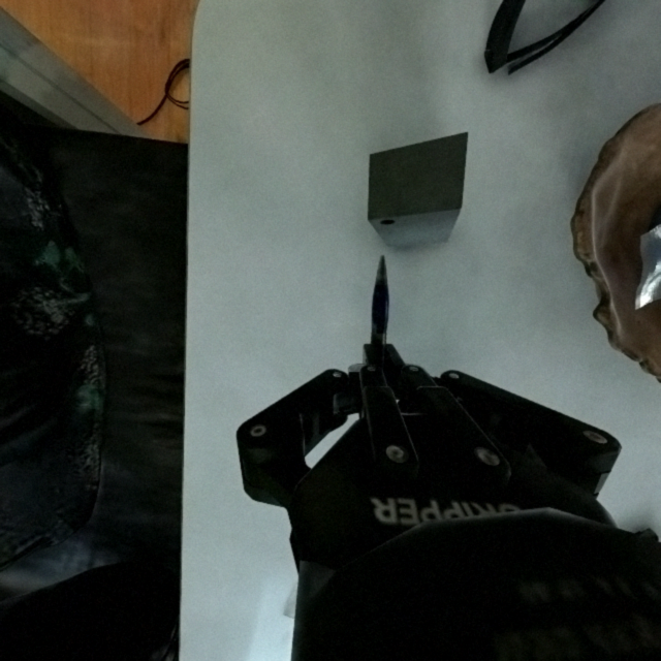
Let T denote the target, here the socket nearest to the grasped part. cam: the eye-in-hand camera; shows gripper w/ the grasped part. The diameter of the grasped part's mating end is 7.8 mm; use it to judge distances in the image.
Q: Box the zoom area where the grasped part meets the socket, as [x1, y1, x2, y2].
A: [310, 200, 420, 310]
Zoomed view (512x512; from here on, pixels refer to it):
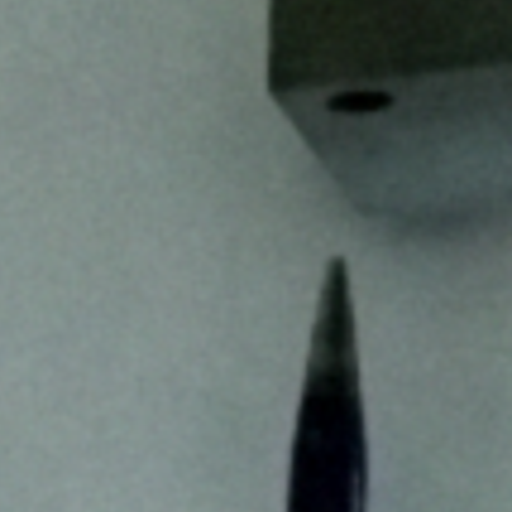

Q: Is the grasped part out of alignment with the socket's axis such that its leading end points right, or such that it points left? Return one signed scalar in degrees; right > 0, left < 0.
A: 0.3

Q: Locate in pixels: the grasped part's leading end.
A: (336, 258)

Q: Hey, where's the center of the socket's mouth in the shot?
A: (359, 102)

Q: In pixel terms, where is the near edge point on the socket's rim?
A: (359, 91)

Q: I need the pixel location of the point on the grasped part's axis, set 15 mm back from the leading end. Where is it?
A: (331, 367)

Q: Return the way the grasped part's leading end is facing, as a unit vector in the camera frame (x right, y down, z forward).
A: [0.01, -0.99, -0.16]

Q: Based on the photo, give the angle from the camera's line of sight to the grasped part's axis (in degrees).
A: 81.0

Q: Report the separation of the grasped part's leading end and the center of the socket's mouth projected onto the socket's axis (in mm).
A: 20.0

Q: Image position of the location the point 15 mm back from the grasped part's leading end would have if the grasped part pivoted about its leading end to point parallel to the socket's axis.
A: (332, 367)

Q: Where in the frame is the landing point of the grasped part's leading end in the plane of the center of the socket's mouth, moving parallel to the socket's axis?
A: (342, 107)

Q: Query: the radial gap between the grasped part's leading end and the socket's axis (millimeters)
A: 2.8
